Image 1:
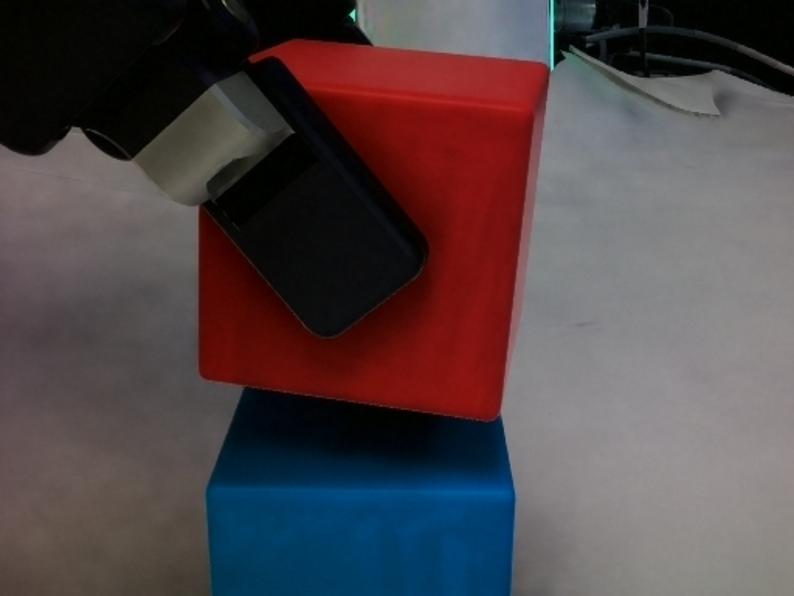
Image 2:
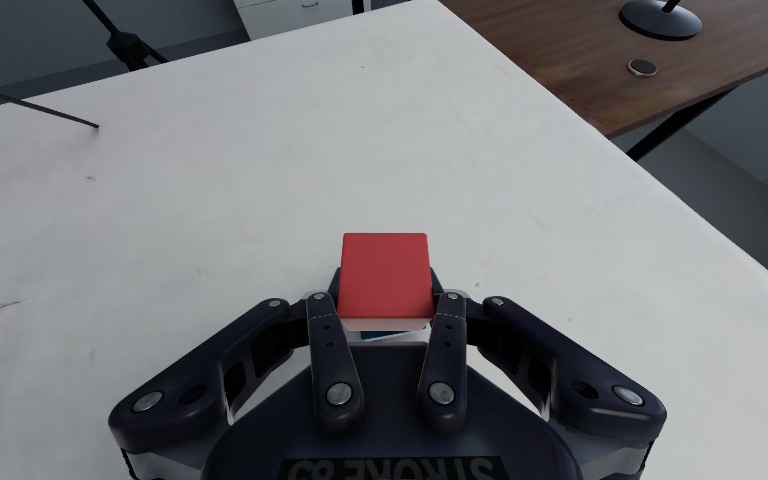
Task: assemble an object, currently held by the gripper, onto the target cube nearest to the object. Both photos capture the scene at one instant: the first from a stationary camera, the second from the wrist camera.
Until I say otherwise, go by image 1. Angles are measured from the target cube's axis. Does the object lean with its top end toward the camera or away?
toward
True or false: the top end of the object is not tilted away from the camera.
True
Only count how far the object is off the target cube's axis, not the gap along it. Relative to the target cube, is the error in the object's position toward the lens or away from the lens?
Away from the lens
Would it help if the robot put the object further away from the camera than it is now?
No
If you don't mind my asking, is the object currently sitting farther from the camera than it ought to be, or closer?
farther
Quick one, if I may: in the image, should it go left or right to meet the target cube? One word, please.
left
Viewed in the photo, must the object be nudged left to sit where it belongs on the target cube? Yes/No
Yes
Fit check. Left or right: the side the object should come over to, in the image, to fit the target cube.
Left
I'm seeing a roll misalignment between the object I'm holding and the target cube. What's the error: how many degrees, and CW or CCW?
9° CW
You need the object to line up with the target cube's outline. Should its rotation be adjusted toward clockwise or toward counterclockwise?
It should be adjusted toward counterclockwise.
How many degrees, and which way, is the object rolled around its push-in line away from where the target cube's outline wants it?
9° clockwise.
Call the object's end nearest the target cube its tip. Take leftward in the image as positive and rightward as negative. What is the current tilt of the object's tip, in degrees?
4°
